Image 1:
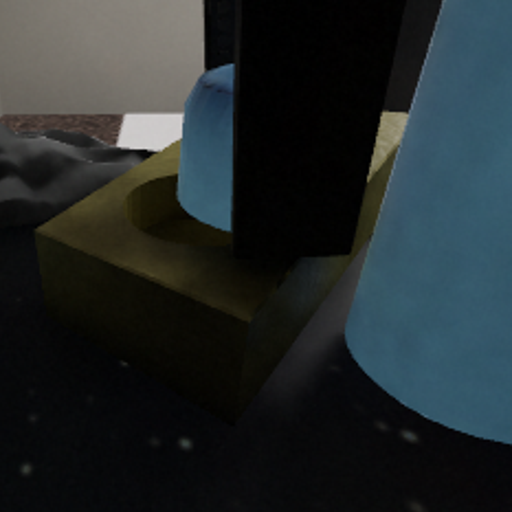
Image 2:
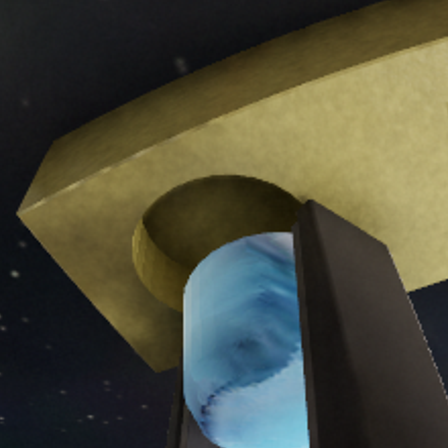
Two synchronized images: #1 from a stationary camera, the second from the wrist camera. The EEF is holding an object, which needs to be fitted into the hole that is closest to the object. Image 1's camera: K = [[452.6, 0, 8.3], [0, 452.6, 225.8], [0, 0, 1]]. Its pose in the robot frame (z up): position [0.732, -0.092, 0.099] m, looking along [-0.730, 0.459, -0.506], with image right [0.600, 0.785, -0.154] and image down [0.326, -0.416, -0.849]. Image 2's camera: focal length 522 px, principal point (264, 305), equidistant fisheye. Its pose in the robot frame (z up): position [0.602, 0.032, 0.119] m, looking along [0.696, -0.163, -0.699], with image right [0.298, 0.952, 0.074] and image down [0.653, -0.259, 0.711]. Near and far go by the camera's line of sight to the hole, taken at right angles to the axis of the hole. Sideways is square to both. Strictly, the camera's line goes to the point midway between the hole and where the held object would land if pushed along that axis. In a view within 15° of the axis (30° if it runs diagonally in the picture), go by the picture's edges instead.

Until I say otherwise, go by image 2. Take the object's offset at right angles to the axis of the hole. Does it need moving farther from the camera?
No.
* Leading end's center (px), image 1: (256, 196)
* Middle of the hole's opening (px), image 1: (198, 204)
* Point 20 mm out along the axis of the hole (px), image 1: (203, 136)
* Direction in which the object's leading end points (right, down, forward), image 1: [0.13, 0.85, 0.52]
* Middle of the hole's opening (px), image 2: (226, 255)
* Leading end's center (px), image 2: (270, 300)
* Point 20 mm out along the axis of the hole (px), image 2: (228, 324)
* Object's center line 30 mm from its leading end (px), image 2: (286, 415)
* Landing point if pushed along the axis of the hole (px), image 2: (269, 288)
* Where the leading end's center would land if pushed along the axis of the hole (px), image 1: (254, 209)
